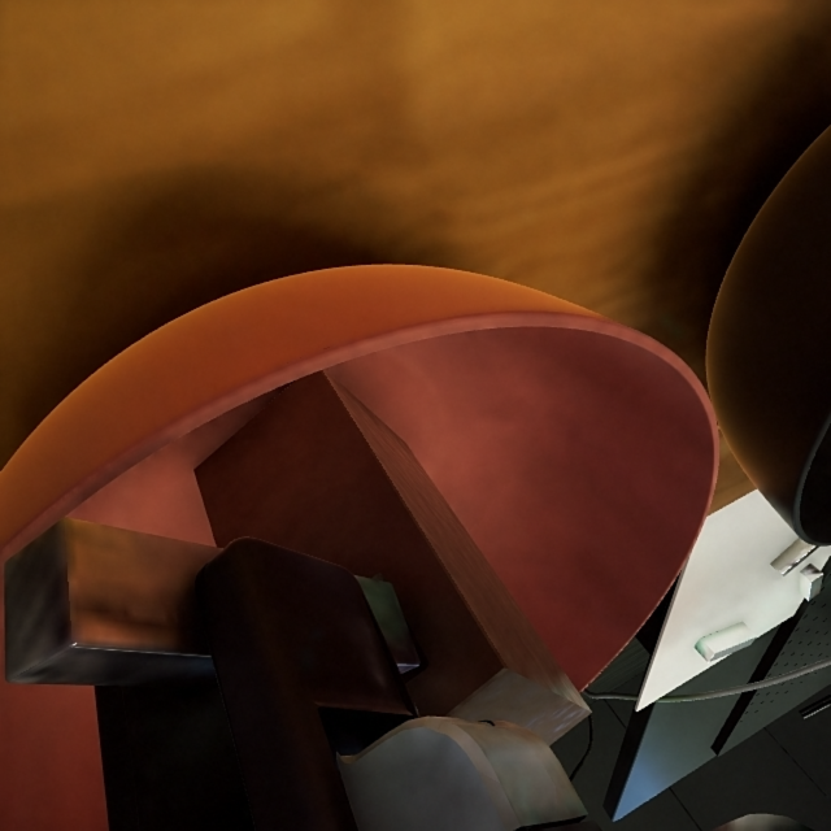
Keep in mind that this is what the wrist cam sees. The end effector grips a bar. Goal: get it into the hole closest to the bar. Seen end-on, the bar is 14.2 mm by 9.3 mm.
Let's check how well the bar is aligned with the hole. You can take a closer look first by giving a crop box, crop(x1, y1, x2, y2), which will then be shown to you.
crop(90, 400, 520, 830)
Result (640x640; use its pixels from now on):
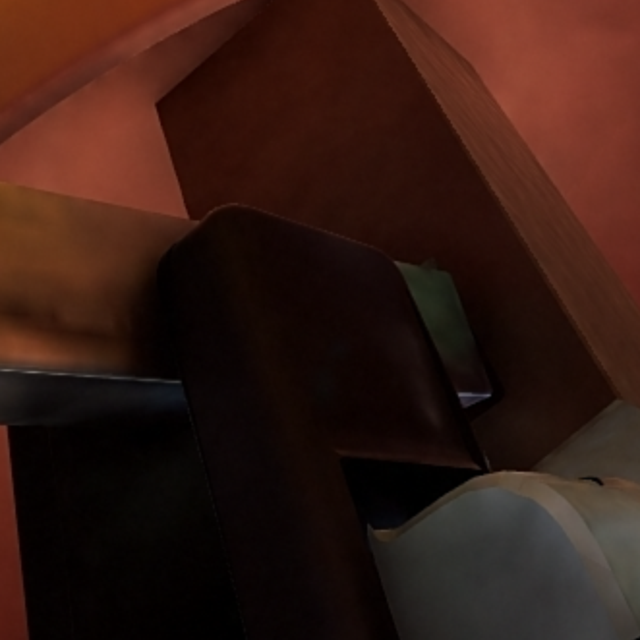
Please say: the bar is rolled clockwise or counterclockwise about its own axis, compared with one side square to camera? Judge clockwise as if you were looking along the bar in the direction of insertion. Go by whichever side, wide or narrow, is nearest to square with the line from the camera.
Counterclockwise
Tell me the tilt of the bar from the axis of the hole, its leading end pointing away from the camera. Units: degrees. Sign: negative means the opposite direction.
+3
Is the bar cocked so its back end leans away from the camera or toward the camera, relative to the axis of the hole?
Toward
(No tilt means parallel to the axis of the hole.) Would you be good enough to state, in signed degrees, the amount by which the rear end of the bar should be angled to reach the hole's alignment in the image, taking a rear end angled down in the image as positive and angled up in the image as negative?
-10°
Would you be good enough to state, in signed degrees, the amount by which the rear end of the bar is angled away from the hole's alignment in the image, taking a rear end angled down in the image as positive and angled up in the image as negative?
+10°
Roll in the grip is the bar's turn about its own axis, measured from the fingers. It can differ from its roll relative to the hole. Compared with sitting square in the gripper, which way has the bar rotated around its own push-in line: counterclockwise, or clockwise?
It has rotated clockwise, by 10 degrees.
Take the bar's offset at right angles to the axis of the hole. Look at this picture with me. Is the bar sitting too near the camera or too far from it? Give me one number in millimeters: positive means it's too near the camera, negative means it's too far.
+4.6 mm
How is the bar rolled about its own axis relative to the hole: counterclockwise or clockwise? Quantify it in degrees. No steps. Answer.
Clockwise, 12 degrees
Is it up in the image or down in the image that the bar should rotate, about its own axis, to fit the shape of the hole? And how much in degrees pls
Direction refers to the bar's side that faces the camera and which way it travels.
Up, 12 degrees
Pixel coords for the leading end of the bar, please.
(439, 349)
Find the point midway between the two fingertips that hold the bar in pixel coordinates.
(211, 321)
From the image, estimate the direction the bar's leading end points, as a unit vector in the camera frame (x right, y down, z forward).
[0.50, 0.33, 0.80]
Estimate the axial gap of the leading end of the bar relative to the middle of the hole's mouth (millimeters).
3.6 mm
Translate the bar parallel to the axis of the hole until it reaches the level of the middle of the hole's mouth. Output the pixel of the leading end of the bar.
(456, 357)
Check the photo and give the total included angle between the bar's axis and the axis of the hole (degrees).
10 degrees
